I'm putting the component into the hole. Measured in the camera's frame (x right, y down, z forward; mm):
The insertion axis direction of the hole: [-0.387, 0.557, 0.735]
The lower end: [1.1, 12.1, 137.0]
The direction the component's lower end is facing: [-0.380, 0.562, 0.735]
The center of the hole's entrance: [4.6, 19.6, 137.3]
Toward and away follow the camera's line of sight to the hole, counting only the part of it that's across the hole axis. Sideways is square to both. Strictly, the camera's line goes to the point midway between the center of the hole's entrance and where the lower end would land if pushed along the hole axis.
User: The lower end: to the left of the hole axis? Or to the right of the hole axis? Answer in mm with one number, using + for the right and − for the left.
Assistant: -7.4
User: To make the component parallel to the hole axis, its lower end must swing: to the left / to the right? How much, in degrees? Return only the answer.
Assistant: left, 1°
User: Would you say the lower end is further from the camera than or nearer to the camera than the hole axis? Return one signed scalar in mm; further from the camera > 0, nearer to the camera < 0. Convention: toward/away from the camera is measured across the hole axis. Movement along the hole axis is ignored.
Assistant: 1.9
